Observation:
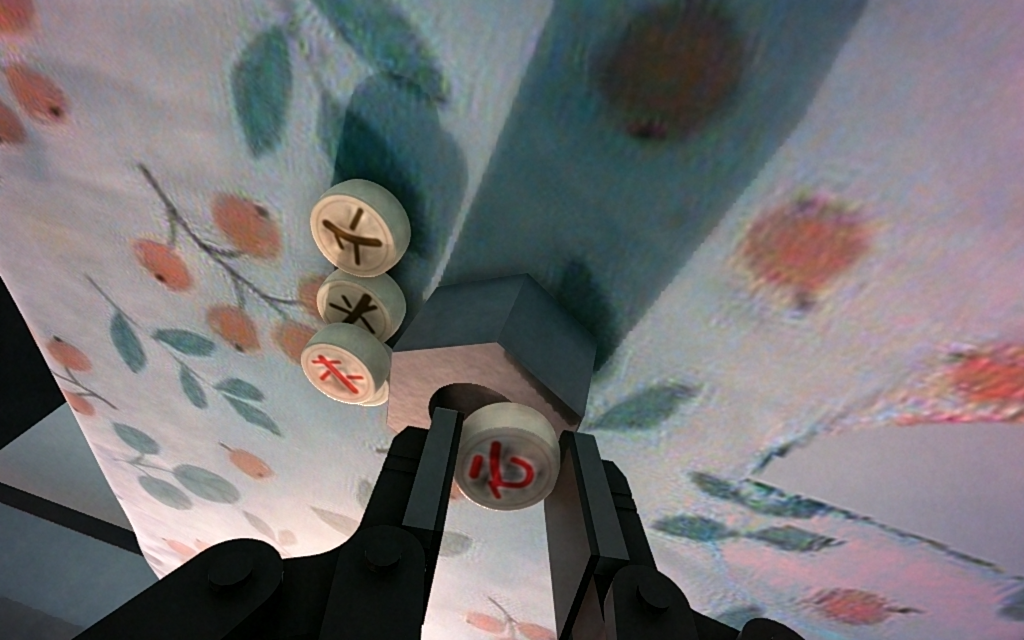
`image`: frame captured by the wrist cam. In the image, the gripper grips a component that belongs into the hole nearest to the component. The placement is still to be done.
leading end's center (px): [506, 443]
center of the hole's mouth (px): [476, 421]
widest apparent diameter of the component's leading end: 101 px
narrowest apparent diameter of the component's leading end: 82 px
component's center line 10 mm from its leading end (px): [506, 471]
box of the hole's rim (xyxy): [428, 383, 526, 455]
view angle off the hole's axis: 50.8°
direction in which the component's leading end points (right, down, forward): [0.00, -0.40, 0.92]
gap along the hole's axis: 5.0 mm
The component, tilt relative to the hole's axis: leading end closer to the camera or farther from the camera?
farther
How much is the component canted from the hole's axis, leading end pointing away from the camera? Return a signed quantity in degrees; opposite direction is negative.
16.1
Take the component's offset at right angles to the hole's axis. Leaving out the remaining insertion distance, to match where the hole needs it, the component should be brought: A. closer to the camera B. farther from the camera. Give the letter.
B
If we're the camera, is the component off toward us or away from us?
toward us
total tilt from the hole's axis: 19.0°
